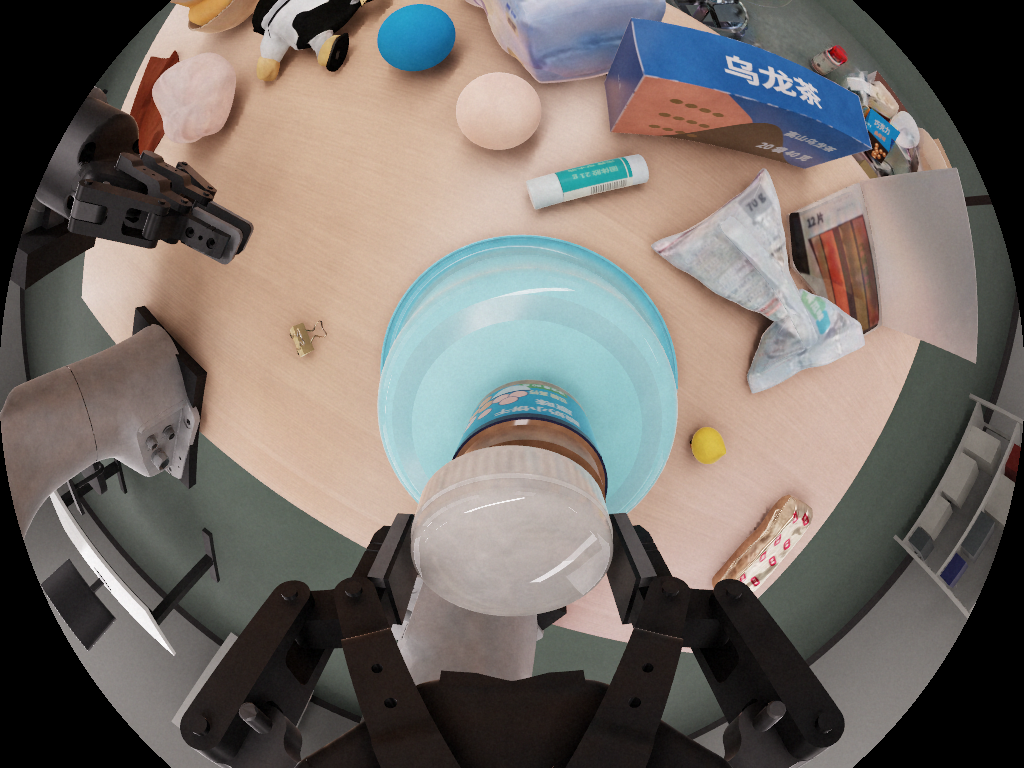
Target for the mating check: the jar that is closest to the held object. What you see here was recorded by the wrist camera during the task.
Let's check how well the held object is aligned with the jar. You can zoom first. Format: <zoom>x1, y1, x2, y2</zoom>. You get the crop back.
<zoom>360, 330, 670, 640</zoom>
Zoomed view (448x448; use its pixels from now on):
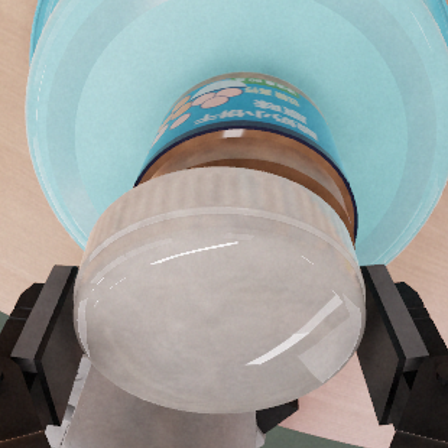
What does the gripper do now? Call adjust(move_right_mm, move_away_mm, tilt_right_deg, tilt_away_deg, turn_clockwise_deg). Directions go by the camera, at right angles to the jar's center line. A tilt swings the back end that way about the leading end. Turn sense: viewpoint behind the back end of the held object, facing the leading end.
adjust(5.3, -0.8, -4, -6, 0)
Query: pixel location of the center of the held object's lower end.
[219, 276]
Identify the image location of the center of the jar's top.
[240, 260]
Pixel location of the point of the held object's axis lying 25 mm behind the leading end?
[219, 353]
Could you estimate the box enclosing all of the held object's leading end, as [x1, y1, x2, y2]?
[86, 165, 352, 353]
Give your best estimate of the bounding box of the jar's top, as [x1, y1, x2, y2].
[127, 158, 354, 338]
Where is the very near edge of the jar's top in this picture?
[248, 157]
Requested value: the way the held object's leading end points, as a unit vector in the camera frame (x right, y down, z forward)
[0.00, -0.40, 0.92]
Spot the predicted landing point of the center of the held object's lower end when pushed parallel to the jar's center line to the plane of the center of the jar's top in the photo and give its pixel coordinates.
[220, 261]
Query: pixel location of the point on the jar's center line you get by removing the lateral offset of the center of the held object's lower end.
[240, 275]
